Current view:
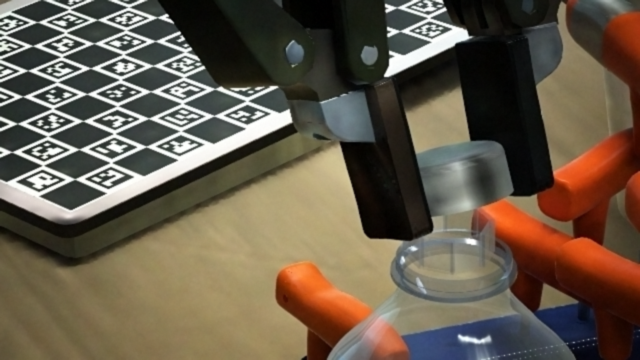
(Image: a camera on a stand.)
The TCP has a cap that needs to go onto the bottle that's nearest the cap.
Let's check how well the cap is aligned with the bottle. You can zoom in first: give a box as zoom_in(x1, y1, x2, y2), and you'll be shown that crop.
zoom_in(340, 80, 560, 300)
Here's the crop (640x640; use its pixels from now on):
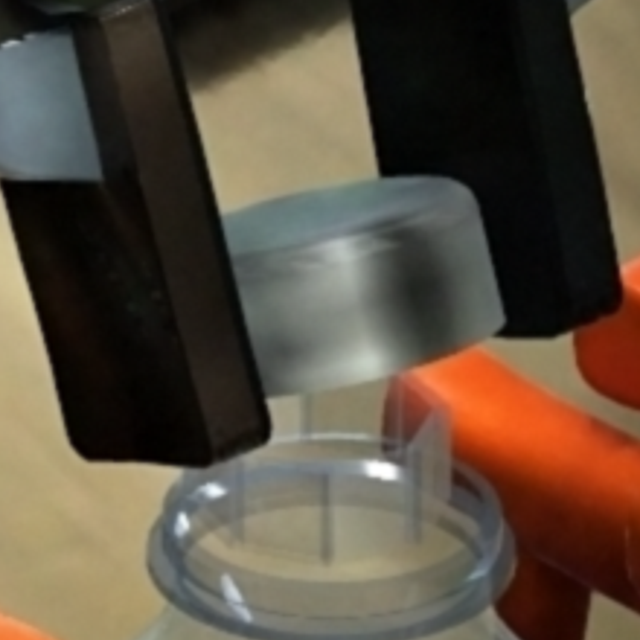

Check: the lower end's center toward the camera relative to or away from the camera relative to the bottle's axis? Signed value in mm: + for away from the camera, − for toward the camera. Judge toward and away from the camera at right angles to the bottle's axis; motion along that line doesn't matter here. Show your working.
Lower end at [344, 352], bottle at [317, 412]
Gap along the axis ≈ 6.2 mm
Pushed straight on, it lands at [344, 420]
Its miss has a component of 8.6 px toward the camera
Scale that way ≈ 5.67 px/mm
Offset = 8.6 / 5.67 = 1.5 mm
=> -1.5

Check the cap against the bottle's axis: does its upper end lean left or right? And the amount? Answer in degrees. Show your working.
Lower end at [344, 352]
10 mm back along its center line: [317, 232]
If it were straight, that would be at [345, 240]
The difference has a component of 27.5 px left
At about 12.56 px/mm, that's 27.5 / 12.56 = 2.2 mm
Its upper end leans asin(2.2 / 10) = 13° that way, so its lower end points right
=> 13° left

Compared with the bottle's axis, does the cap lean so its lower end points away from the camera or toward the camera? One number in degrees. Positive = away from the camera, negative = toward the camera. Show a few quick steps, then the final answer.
If it were straight, the cap would be seen about 63° from end-on
It's seen about 79° from end-on
Its upper end leans 79 - 63 = 16° away from the camera, so its lower end points toward the camera
=> -16
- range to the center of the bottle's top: 59.0 cm
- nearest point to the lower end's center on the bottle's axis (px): [317, 343]
